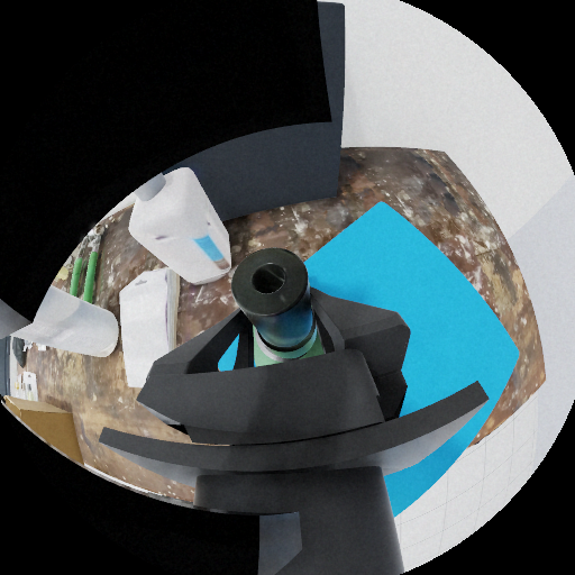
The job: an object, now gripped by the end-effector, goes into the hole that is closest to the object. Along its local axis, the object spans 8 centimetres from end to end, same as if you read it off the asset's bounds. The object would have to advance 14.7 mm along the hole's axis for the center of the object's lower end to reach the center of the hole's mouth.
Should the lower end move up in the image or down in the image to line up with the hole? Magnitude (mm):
up, 3.4 mm

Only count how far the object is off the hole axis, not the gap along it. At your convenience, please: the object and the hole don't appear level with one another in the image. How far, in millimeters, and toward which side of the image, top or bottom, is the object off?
Toward the bottom, 3.4 mm

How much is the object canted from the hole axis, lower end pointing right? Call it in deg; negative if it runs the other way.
2.4

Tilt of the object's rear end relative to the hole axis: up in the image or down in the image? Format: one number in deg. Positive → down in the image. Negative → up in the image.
-10.2
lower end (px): [289, 332]
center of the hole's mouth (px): [284, 330]
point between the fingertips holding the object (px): [278, 305]
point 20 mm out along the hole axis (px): [282, 326]
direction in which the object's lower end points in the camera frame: [0.13, 0.51, 0.85]
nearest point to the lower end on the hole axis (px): [283, 327]
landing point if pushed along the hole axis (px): [291, 334]
